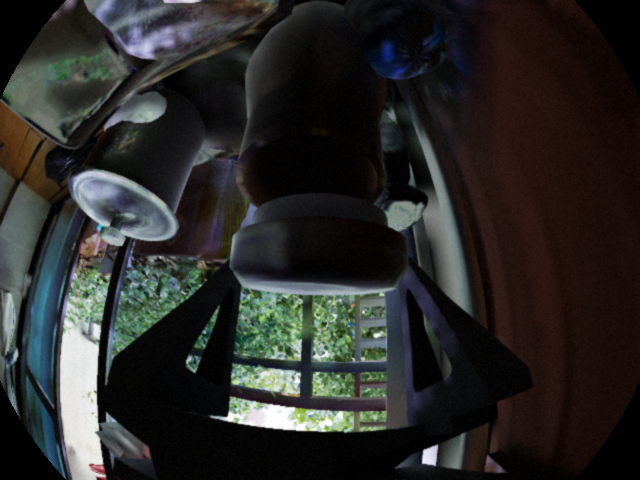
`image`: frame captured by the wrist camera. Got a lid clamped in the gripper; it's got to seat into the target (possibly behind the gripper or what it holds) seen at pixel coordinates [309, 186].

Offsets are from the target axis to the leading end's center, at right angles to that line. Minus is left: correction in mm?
-5.9 mm
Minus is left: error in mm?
5.9 mm
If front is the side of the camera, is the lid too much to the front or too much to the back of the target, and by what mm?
Too much to the back, 1.8 mm.
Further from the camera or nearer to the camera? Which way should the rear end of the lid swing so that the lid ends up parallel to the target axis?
Nearer
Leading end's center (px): (319, 224)
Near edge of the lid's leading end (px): (323, 193)
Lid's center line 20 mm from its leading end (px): (319, 264)
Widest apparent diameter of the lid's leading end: 134 px
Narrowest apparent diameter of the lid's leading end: 50 px
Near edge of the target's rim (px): (310, 133)
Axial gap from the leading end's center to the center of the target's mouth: 22.2 mm
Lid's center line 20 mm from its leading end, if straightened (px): (318, 263)
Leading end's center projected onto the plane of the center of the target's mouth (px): (320, 188)
